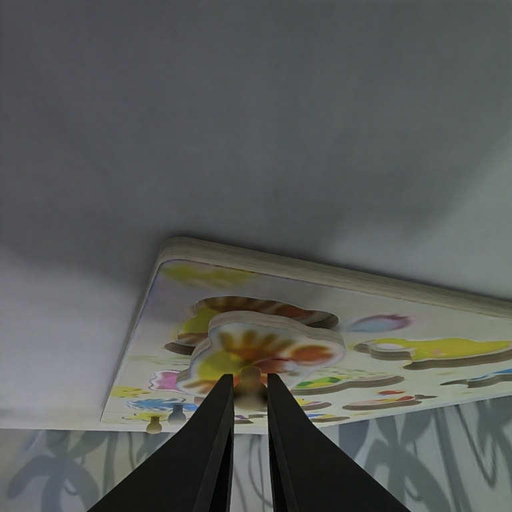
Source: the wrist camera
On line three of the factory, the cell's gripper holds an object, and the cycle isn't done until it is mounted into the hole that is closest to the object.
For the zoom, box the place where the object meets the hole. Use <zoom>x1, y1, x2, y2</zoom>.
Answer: <zoom>100, 212, 400, 512</zoom>
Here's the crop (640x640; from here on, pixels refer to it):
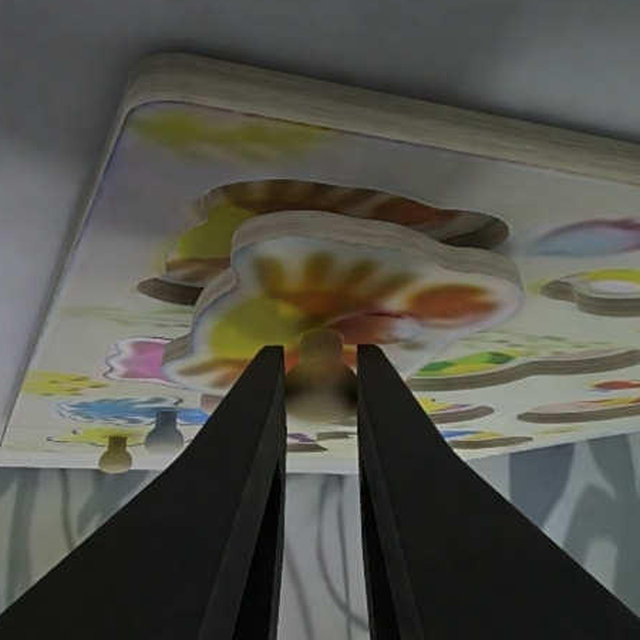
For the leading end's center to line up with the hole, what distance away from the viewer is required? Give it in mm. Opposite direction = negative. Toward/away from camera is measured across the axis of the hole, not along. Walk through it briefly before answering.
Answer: Leading end at [330, 318], hole at [309, 264]
Gap along the axis ≈ 6.6 mm
Pushed straight in, it lands at [329, 277]
Its miss has a component of 12.6 px away from the viewer
Scale that way ≈ 1.94 px/mm
Offset = 12.6 / 1.94 = 6.5 mm
Answer: -6.5
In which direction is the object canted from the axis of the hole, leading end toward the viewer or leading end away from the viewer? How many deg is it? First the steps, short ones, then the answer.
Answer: If it were straight, the object would be seen about 76° from end-on
It's seen about 65° from end-on
Its tail end leans 76 - 65 = 11° toward the viewer, so its leading end points away from the viewer
Answer: away, 11°
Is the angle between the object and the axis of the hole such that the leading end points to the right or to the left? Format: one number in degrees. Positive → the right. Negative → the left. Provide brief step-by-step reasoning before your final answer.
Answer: Leading end at [330, 318]
10 mm back along its center line: [329, 382]
If it were straight, that would be at [330, 386]
The difference has a component of 0.8 px to the left
At about 6.7 px/mm, that's 0.8 / 6.7 = 0.1 mm
Its tail end leans asin(0.1 / 10) = 1° that way, so its leading end points to the right
Answer: 1
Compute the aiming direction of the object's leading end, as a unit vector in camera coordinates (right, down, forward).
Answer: [0.00, -0.75, 0.66]
